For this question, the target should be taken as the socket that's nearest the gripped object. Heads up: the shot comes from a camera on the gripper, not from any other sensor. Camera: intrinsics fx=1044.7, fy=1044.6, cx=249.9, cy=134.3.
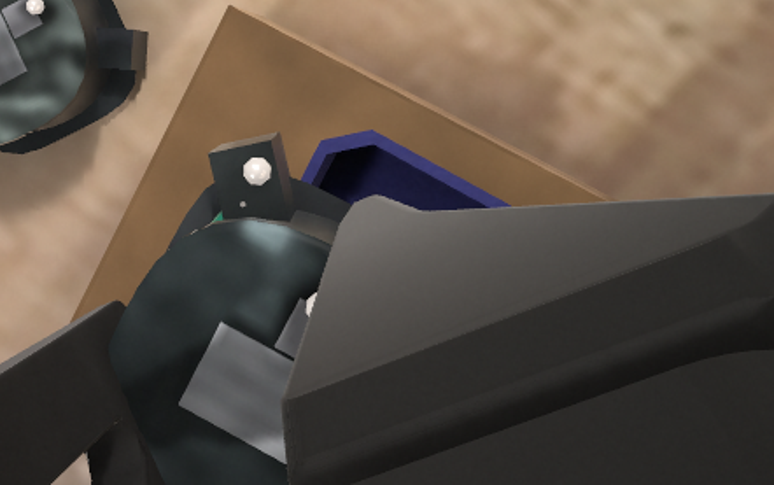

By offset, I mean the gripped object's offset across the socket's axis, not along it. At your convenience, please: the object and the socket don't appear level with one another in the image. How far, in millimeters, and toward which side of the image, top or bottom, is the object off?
Toward the top, 4 mm

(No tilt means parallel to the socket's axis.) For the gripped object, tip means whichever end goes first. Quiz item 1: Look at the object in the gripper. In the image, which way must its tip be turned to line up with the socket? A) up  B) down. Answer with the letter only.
B

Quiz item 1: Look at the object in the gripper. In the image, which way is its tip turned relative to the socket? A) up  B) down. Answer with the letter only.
A

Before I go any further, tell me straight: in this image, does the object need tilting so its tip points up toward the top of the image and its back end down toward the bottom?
No

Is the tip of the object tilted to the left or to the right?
The tip is tilted to the left.

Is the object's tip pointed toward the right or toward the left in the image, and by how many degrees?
Toward the left, 4°

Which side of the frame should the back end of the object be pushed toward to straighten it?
Left

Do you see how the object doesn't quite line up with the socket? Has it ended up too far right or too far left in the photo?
It's ended up too far left.

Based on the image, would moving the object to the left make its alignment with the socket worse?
Yes

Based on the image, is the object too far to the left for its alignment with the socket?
Yes
